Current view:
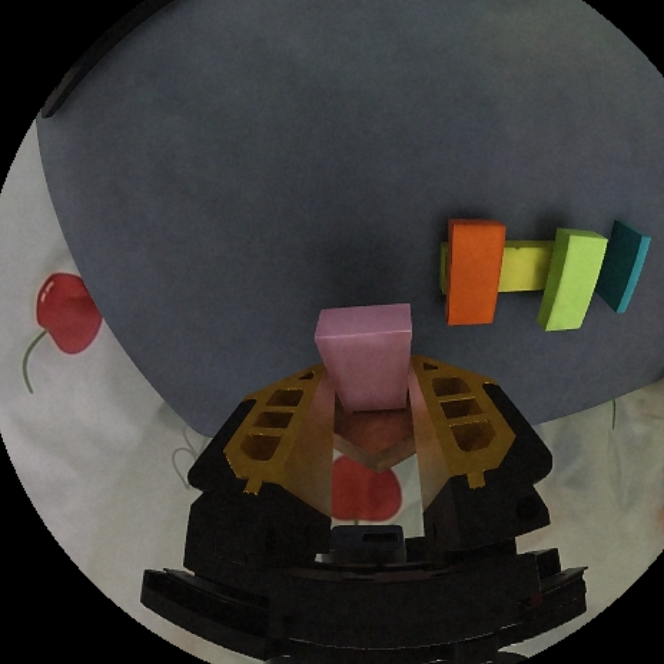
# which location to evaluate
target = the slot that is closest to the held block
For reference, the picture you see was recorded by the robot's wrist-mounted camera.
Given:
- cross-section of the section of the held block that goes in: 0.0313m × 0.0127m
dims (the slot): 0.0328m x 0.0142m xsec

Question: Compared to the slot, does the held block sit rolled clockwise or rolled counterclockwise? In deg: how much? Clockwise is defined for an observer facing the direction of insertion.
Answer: 2 degrees counterclockwise
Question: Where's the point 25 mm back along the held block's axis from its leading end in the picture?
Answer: [372, 376]
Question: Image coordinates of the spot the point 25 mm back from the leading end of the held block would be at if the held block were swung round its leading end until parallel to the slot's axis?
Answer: [370, 367]
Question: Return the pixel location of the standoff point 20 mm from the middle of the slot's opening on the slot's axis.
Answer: [372, 377]
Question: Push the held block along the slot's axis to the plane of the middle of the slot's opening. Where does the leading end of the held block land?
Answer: [376, 401]
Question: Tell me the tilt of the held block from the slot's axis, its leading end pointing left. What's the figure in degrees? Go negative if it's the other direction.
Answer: 0
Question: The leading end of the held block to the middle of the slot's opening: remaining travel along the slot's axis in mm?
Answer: 2 mm
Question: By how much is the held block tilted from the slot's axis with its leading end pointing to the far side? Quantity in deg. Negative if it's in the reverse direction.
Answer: +11
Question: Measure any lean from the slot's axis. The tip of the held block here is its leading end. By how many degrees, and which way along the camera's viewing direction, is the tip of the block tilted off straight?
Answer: 11° away from the camera
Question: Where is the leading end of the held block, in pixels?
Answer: [375, 400]
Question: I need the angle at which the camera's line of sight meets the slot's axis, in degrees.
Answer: 35
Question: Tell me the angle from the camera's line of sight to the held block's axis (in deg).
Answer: 24
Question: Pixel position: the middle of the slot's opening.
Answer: [376, 402]
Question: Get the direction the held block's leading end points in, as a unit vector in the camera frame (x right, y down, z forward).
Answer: [0.10, 0.68, 0.73]
